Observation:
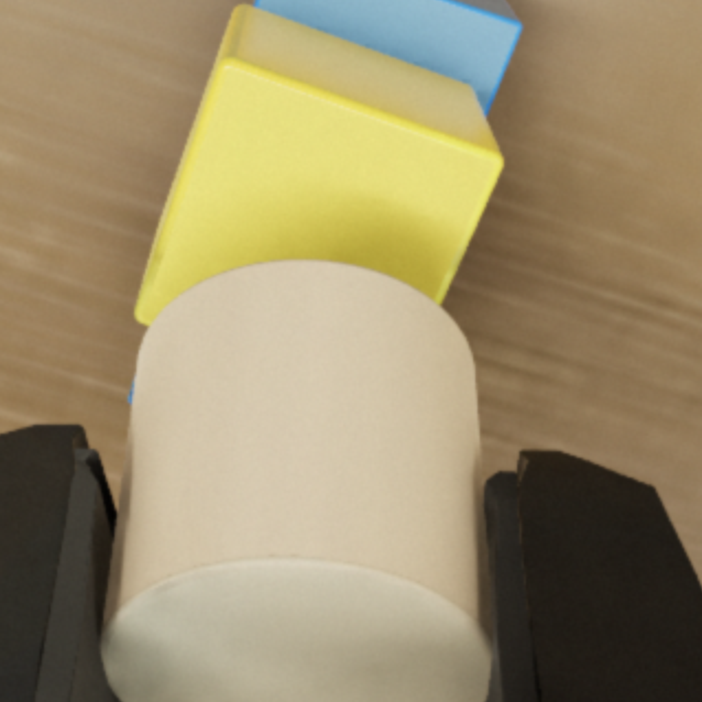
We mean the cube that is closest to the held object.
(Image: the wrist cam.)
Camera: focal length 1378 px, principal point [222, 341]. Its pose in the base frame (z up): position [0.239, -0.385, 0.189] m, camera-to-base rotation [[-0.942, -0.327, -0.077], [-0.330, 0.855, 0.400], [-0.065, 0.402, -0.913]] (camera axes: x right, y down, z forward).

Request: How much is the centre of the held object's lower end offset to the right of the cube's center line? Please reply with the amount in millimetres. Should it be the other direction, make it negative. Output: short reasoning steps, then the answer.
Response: Leading end at [304, 376], cube at [312, 242]
Gap along the axis ≈ 17.2 mm
Pushed straight on, it lands at [306, 304]
Its miss has a component of 5.1 px to the left
Scale that way ≈ 10.01 px/mm
Offset = 5.1 / 10.01 = 0.5 mm
Final answer: -0.5

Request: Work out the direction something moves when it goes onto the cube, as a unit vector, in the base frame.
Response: [0.00, 0.00, -1.00]

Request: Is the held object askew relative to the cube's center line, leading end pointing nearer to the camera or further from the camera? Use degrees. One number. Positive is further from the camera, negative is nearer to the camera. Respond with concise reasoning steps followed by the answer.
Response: Leading end at [304, 376]
20 mm back along its center line: [297, 564]
If it were straight, that would be at [301, 488]
The difference has a component of 86.7 px further from the camera
At about 11.02 px/mm, that's 86.7 / 11.02 = 7.9 mm
Its back end leans asin(7.9 / 20) = 23° that way, so its leading end points nearer to the camera
Final answer: -23

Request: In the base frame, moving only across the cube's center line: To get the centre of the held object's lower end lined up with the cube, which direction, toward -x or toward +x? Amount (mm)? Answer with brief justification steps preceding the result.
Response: Move to the right ≈ 0.5 mm, along [-0.94, -0.34, 0.00]
Move further from the camera ≈ -6.6 mm, along [-0.34, 0.94, 0.00]
x: 0.5 × -0.94 + -6.6 × -0.34 = 1.8 mm
Final answer: 1.8 mm +x

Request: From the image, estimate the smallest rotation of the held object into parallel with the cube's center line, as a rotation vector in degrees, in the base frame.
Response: [22, 7, 0]

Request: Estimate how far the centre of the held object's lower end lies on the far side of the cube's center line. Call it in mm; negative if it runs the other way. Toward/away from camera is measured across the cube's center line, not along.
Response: 6.6

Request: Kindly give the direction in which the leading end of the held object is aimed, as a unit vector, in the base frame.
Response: [0.12, -0.37, -0.92]

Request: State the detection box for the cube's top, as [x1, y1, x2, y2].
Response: [127, 52, 511, 414]

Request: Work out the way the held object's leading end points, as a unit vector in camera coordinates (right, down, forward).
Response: [0.07, -0.73, 0.68]
